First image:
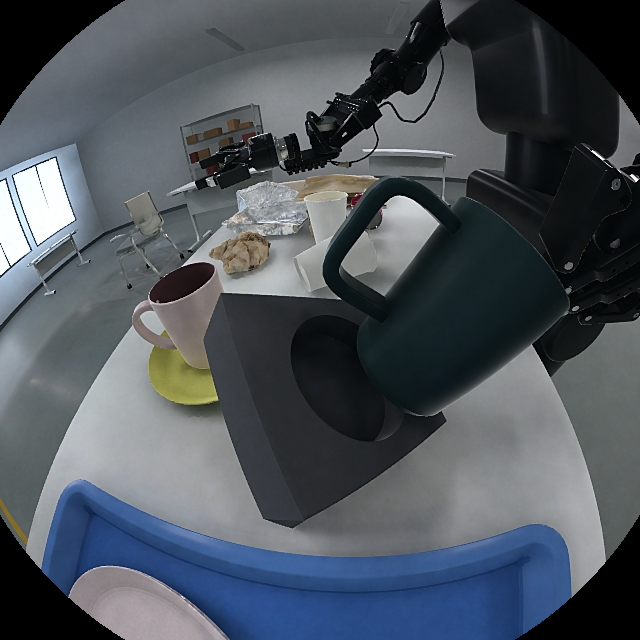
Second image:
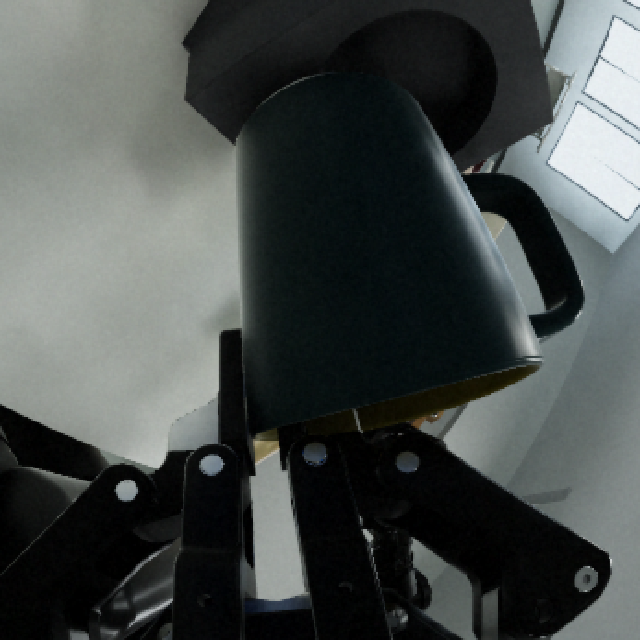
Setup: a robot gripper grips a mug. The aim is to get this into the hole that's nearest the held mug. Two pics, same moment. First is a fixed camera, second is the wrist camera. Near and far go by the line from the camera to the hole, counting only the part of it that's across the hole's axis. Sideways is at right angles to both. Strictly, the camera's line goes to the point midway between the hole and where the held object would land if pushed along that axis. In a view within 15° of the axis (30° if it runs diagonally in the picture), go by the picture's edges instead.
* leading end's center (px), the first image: (399, 368)
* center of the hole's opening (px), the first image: (355, 372)
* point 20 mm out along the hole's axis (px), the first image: (379, 353)
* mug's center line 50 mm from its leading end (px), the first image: (456, 315)
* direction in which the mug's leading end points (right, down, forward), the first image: [-0.52, 0.67, 0.53]
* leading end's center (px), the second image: (329, 143)
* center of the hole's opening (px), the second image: (409, 104)
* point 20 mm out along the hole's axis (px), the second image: (428, 136)
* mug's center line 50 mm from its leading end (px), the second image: (362, 255)
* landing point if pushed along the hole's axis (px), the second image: (327, 136)
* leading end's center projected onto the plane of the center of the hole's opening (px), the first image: (394, 372)
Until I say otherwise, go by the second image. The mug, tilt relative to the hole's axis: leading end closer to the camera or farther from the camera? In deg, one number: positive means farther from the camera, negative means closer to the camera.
-5
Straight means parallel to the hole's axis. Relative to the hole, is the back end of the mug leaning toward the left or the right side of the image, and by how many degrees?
Toward the left side, 2 degrees
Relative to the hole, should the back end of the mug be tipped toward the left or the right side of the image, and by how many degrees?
Toward the right side, 2 degrees
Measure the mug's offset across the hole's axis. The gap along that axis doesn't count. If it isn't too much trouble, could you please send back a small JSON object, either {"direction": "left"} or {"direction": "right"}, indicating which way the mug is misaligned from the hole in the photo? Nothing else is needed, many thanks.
{"direction": "left"}
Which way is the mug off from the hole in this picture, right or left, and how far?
Left, 35 mm
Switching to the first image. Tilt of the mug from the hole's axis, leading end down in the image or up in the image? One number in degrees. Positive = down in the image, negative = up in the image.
+4
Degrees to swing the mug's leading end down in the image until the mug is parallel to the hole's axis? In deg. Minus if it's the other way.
-4
